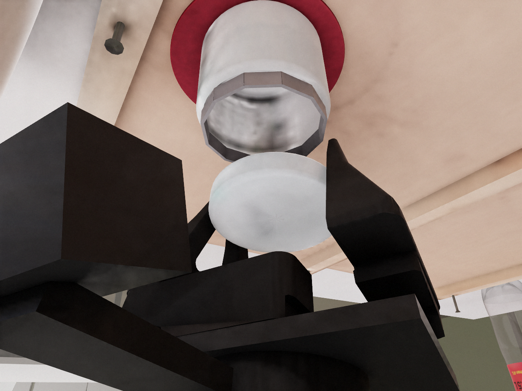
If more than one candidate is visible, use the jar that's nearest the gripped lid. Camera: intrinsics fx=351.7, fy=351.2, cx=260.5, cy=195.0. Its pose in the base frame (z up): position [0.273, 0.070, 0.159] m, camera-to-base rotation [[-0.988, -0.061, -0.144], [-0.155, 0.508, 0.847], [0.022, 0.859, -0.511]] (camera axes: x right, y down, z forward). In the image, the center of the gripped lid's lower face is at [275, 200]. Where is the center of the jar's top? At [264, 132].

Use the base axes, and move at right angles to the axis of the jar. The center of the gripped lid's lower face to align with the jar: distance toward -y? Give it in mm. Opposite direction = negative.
24.7
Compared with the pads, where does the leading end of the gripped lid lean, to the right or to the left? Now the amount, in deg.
0°
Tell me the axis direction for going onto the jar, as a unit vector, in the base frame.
[0.00, 0.00, -1.00]
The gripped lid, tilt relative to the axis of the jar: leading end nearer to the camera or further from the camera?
Further
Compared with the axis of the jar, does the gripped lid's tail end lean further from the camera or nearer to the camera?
Nearer
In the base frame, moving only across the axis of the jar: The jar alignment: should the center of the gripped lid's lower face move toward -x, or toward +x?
+x
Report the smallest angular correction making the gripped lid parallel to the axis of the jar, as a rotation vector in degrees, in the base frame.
[-10, -5, 0]
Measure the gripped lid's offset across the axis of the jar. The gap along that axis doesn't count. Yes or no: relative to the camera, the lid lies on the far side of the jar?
Yes
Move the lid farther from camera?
No
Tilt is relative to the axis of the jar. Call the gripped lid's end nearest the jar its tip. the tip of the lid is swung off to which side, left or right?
right
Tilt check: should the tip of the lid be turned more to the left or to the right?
left
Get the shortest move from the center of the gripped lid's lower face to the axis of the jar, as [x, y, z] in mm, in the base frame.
[9.1, -24.7, 0.0]
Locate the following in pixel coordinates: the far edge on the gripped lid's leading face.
[276, 236]
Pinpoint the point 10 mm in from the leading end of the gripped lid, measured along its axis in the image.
[275, 217]
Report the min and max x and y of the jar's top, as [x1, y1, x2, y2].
[200, 83, 326, 168]
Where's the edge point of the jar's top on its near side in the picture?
[261, 82]
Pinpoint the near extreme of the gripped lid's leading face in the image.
[274, 151]
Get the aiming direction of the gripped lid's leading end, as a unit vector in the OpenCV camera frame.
[0.03, -0.76, 0.65]
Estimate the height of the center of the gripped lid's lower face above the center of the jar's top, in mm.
19.2
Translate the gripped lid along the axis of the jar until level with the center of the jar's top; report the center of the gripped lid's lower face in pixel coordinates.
[274, 166]
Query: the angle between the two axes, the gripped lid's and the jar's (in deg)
11
